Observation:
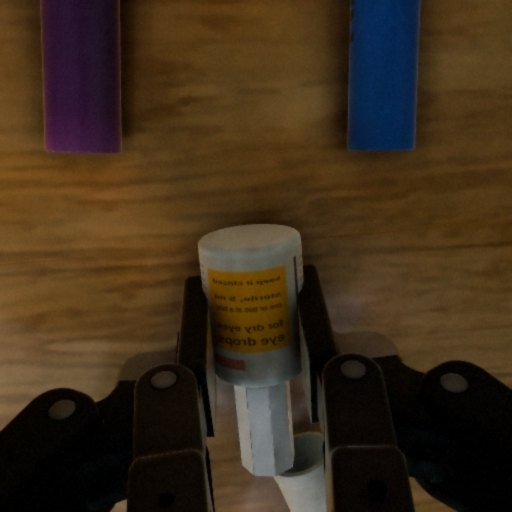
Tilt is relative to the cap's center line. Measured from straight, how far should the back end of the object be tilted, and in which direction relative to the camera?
3°, away from the camera
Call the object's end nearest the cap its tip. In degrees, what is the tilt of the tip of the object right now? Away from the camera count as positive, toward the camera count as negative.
+3°
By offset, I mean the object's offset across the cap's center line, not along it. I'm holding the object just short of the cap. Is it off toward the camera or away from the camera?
It's off toward the camera.
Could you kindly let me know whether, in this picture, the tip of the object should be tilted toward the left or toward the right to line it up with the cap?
The tip should be tilted toward the right.
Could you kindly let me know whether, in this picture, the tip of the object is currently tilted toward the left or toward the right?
The tip is tilted toward the left.
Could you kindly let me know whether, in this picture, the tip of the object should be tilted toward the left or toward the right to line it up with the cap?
The tip should be tilted toward the right.
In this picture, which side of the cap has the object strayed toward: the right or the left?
It has strayed toward the left.
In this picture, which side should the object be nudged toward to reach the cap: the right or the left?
It should be nudged toward the right.
